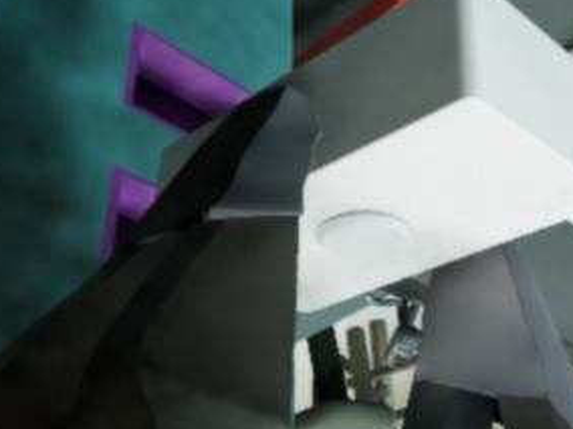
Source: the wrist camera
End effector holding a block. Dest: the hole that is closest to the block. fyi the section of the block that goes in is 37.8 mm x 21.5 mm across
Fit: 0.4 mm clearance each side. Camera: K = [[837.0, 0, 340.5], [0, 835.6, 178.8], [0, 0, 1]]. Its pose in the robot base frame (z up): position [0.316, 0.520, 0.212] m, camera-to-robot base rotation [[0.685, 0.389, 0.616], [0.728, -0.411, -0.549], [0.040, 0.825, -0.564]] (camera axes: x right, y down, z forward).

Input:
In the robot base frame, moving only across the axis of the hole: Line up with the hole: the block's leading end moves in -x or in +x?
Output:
+x

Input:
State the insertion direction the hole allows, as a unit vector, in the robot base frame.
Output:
[0.00, -1.00, 0.00]

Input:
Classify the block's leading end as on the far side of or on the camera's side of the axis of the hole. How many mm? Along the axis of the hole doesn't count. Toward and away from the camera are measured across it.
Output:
8.4 mm to the camera's side

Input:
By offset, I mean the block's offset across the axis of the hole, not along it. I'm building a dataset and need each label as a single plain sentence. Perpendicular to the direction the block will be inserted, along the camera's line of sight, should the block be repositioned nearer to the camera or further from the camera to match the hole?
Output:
It should be repositioned further from the camera.

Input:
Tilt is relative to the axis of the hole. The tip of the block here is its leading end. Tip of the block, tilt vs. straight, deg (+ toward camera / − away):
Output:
-5.2°

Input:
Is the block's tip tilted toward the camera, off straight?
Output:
No.

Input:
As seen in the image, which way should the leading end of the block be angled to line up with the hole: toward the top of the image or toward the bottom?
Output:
bottom

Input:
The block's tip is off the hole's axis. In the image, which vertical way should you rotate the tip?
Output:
Down

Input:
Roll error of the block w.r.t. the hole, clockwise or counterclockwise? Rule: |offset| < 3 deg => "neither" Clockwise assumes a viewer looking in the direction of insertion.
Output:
neither

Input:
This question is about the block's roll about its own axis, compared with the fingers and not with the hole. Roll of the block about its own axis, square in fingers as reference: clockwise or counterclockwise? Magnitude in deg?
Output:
6.8 deg counterclockwise

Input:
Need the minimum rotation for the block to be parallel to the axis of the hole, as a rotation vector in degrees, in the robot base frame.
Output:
[-6, 0, -2]
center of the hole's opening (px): [192, 252]
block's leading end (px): [231, 236]
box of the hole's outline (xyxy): [109, 173, 260, 325]
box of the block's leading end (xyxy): [142, 151, 304, 314]
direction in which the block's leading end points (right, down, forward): [-0.71, 0.33, 0.62]
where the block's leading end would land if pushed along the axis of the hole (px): [170, 271]
